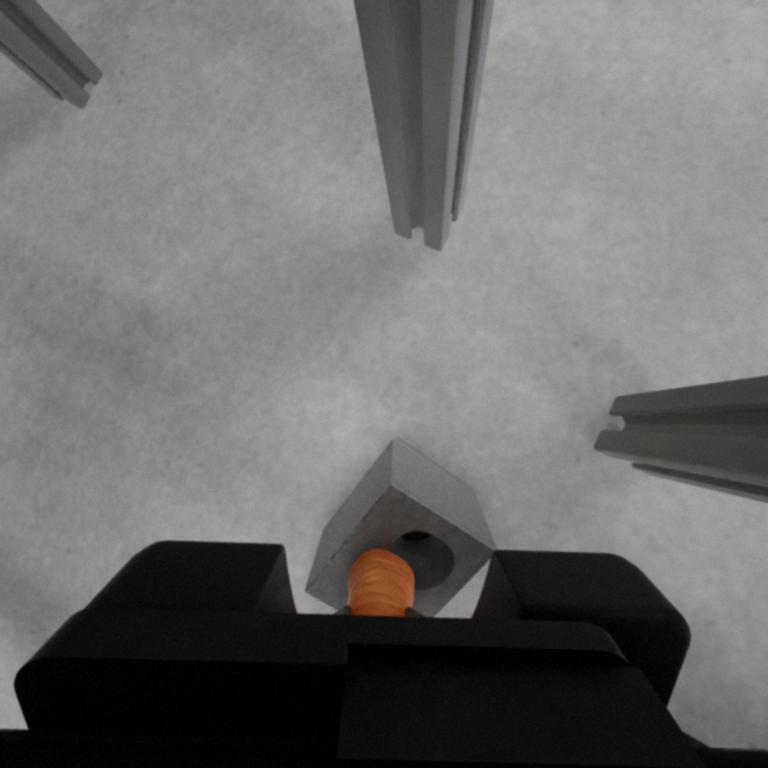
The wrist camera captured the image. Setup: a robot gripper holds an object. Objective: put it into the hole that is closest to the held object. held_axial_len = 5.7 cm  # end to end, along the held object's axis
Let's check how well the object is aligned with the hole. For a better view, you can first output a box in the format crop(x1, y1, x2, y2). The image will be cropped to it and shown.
crop(290, 410, 550, 670)
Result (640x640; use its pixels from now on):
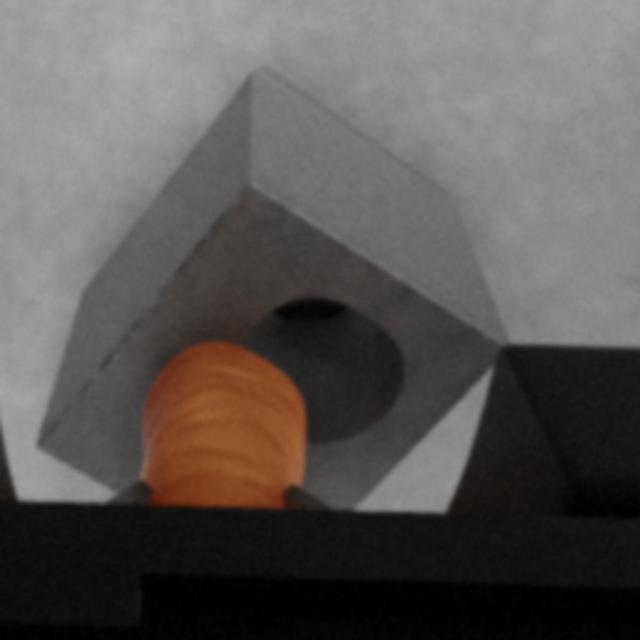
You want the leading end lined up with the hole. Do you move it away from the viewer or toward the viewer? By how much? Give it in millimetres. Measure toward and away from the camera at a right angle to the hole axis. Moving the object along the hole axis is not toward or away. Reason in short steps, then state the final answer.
Leading end at (221, 411), hole at (315, 373)
Gap along the axis ≈ 0.9 mm
Pushed straight in, it lands at (221, 407)
Its miss has a component of 35.4 px away from the viewer
Scale that way ≈ 4.28 px/mm
Offset = 35.4 / 4.28 = 8.3 mm
So: 8.3 mm toward
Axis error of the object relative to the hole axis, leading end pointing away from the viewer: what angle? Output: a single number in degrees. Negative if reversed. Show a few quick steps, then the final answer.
Leading end at (221, 411)
20 mm back along its center line: (217, 498)
If it were straight, that would be at (215, 506)
The difference has a component of 8.3 px toward the viewer
At about 4.64 px/mm, that's 8.3 / 4.64 = 1.8 mm
Its back end leans asin(1.8 / 20) = 5° that way, so its leading end points away from the viewer
So: +5
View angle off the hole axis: 43°
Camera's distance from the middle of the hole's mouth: 18.1 cm
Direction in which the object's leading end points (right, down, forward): [0.02, -0.18, 0.98]
